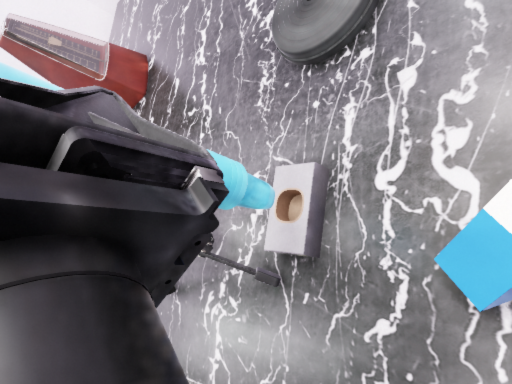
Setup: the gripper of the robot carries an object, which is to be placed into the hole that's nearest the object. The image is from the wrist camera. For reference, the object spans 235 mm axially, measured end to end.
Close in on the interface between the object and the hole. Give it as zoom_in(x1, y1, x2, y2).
zoom_in(190, 120, 330, 260)
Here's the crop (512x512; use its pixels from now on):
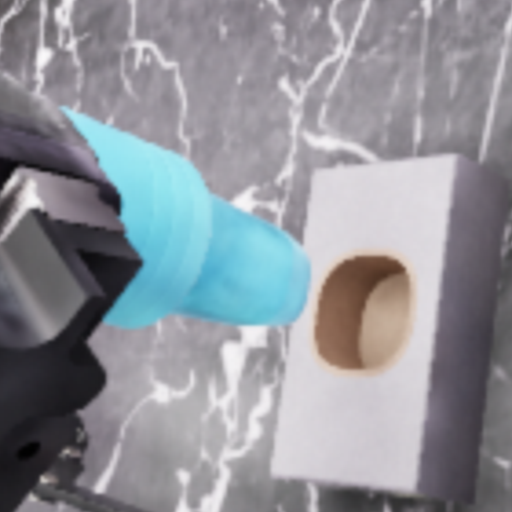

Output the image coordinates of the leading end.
(285, 286)

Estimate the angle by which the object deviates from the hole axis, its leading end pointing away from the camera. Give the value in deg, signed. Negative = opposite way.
1

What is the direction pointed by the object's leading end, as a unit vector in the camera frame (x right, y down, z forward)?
[0.69, 0.24, 0.69]

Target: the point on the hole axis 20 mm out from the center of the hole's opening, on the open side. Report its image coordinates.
(300, 291)

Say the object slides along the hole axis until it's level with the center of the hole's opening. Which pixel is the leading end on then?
(390, 322)

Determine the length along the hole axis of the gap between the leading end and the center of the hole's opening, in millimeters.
33 mm

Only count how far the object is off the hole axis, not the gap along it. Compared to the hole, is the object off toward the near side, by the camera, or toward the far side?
Toward the near side, 9 mm.

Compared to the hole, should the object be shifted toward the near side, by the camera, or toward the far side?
Toward the far side, 9 mm.

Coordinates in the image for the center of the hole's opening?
(361, 312)

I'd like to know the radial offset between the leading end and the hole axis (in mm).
9 mm
